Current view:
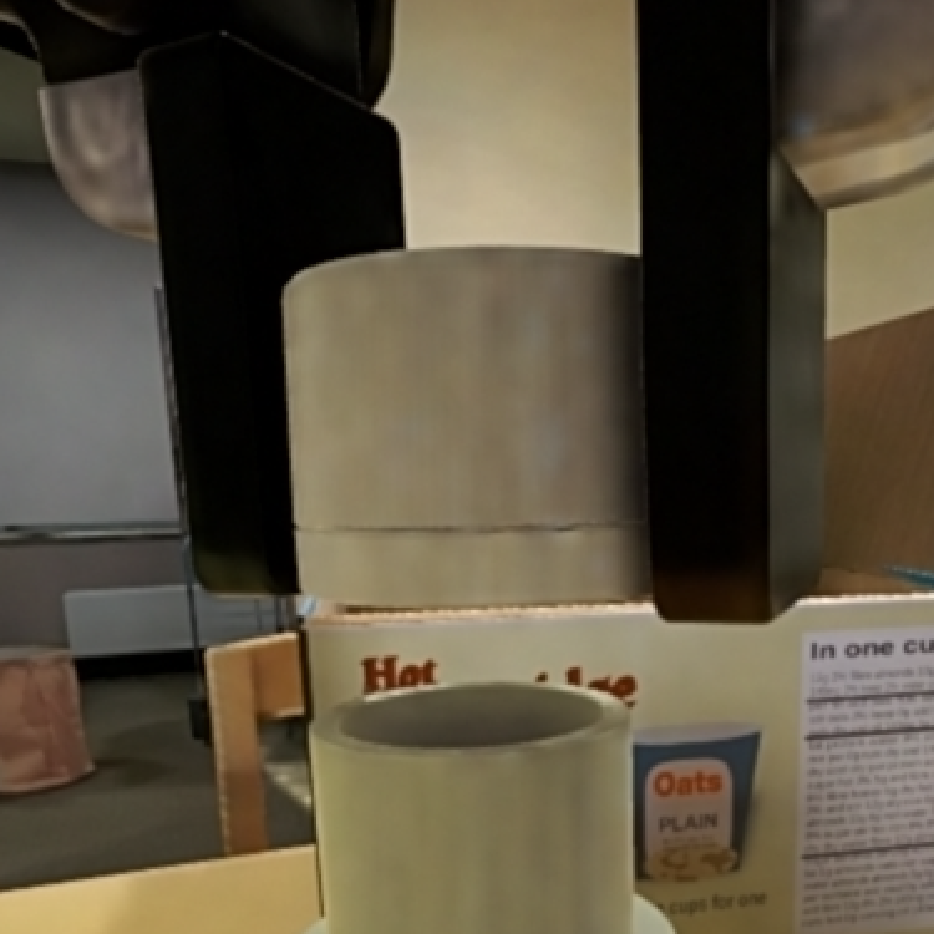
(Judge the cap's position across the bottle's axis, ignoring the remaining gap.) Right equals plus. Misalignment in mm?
3.6 mm

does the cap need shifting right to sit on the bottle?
no

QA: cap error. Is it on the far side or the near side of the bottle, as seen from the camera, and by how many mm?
Near side, 2.8 mm

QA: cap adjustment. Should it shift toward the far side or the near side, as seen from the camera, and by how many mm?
Far side, 2.8 mm

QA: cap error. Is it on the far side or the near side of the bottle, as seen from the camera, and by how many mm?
Near side, 2.8 mm
